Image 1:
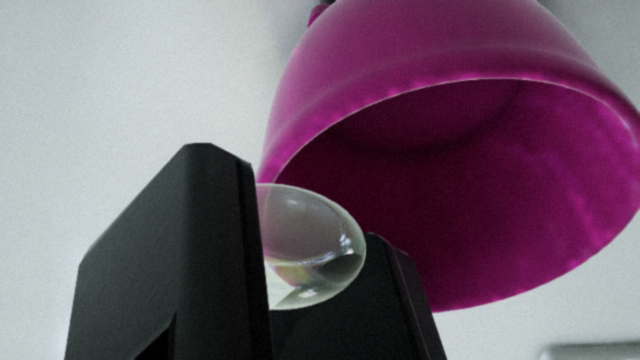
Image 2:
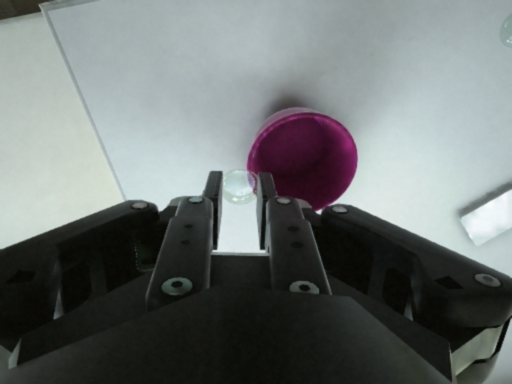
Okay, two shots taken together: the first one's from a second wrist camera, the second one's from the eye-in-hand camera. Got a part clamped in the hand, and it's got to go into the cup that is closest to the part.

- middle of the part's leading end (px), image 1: (273, 227)
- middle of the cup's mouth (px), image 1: (449, 218)
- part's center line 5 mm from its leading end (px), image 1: (269, 268)
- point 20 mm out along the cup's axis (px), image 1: (480, 344)
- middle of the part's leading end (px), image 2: (239, 183)
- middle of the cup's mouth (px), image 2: (302, 168)
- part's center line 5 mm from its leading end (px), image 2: (239, 189)
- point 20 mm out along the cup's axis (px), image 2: (311, 186)
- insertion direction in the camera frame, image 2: [-0.10, -0.49, 0.86]
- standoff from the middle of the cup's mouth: 16 mm
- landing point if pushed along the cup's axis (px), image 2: (238, 169)
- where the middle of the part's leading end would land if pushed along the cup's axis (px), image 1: (269, 121)
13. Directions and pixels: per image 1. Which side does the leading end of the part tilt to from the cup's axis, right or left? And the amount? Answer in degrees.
right, 7 deg
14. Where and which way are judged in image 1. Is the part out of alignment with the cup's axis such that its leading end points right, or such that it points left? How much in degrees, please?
right, 7 deg
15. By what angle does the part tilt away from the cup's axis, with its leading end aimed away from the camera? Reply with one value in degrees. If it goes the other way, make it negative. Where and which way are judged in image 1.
-1
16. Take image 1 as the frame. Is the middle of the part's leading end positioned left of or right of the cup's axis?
left
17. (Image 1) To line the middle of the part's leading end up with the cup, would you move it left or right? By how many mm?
right, 21 mm
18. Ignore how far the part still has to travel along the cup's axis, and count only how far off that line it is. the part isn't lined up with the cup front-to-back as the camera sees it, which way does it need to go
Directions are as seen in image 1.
back, away from the camera
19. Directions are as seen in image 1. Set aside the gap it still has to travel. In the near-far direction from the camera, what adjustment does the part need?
Move it farther from the camera.
